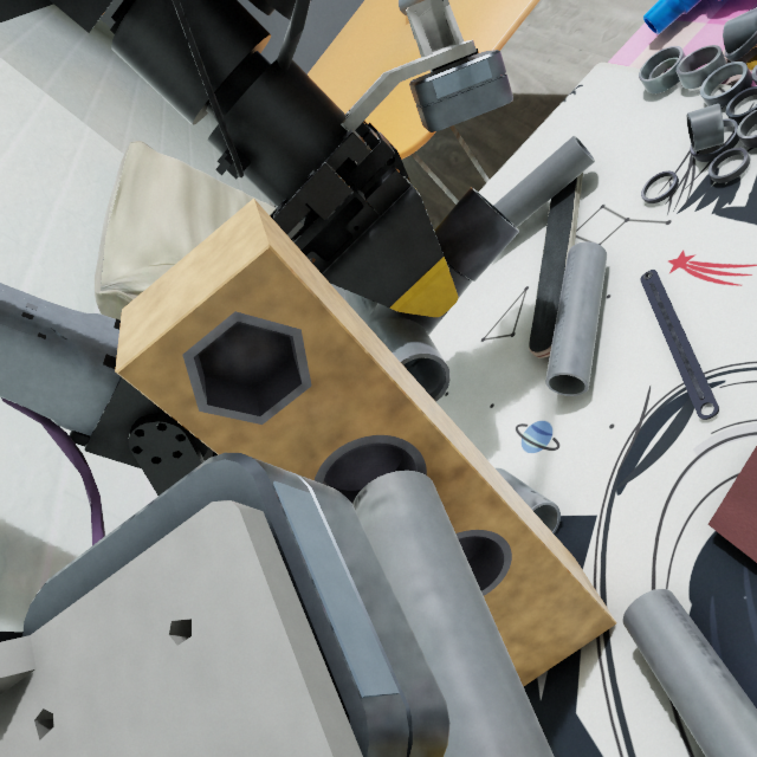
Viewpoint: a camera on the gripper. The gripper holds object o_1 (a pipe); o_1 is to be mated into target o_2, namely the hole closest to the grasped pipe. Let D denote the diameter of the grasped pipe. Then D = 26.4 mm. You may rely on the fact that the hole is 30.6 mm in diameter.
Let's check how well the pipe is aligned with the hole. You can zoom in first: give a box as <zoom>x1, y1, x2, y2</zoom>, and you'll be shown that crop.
<zoom>150, 327, 580, 757</zoom>
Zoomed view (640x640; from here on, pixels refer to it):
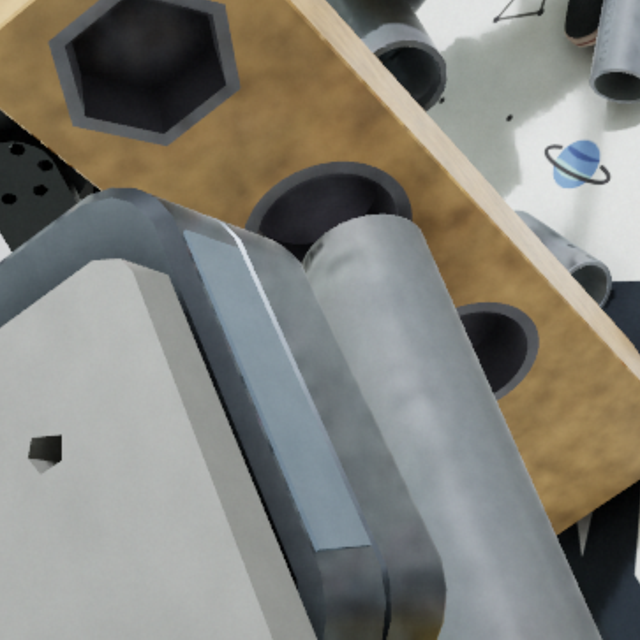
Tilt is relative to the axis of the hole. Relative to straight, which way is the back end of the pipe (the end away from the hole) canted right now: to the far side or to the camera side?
Far side
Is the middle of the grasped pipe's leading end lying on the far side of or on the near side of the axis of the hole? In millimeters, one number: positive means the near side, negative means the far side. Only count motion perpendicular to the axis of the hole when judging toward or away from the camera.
-2.6
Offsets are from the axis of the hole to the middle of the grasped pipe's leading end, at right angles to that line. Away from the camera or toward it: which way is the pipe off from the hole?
away
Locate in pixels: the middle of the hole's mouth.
(328, 233)
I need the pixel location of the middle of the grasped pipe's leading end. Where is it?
(363, 258)
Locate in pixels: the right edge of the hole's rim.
(396, 206)
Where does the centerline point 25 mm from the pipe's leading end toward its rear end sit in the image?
(400, 357)
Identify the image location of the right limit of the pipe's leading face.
(423, 235)
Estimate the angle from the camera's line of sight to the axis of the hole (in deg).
41
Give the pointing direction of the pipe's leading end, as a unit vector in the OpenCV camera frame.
[-0.27, -0.62, 0.73]
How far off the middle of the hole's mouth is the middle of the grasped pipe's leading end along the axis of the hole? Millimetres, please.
8.2 mm
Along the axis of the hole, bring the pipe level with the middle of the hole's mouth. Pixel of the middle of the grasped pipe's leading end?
(352, 233)
